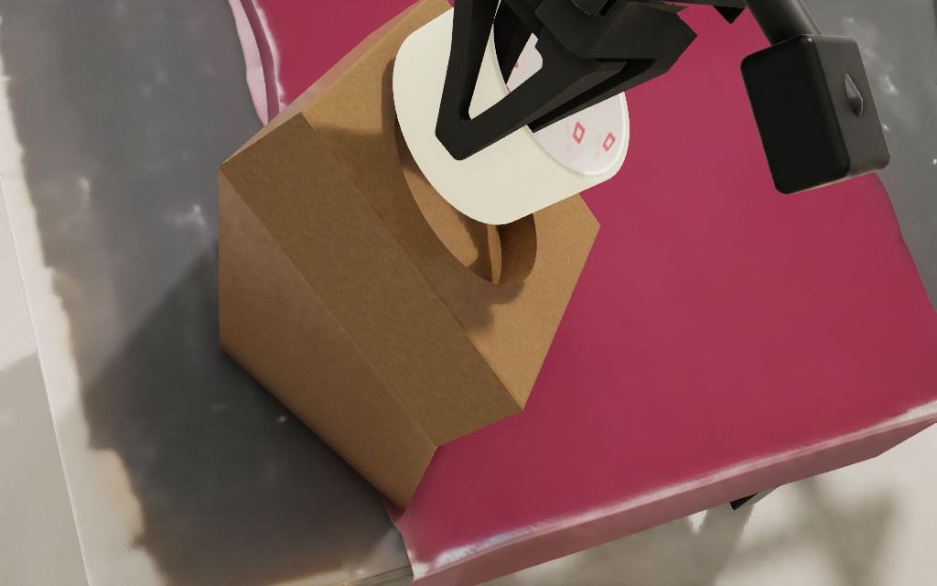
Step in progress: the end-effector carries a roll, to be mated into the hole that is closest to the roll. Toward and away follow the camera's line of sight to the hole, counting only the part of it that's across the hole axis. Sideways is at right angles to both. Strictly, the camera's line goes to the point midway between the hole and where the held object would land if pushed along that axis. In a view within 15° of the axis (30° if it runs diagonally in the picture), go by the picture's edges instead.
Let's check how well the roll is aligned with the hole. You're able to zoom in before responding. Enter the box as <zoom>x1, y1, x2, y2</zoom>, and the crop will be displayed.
<zoom>170, 0, 700, 530</zoom>
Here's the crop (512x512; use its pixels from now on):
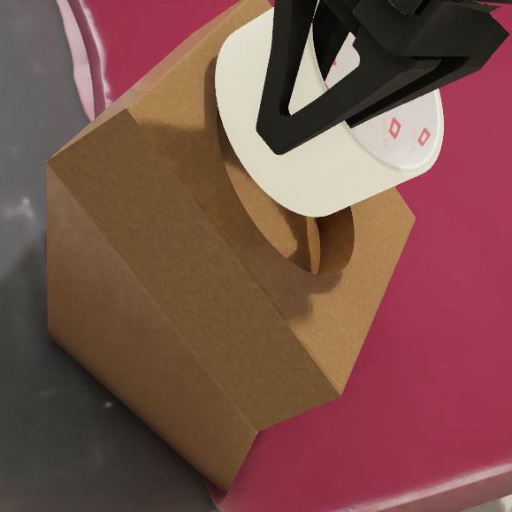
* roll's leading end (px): [289, 120]
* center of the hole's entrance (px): [289, 177]
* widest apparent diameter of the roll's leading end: 206 px
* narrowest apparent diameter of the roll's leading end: 118 px
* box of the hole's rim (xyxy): [217, 81, 354, 275]
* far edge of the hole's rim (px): [328, 152]
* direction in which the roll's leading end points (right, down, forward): [-0.72, 0.29, 0.62]
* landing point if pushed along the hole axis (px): [272, 130]

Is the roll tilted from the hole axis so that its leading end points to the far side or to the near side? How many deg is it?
9° to the far side

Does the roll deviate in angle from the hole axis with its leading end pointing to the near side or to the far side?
far side

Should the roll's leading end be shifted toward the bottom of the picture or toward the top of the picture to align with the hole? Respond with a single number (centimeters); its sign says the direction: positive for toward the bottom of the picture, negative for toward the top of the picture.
+2.04
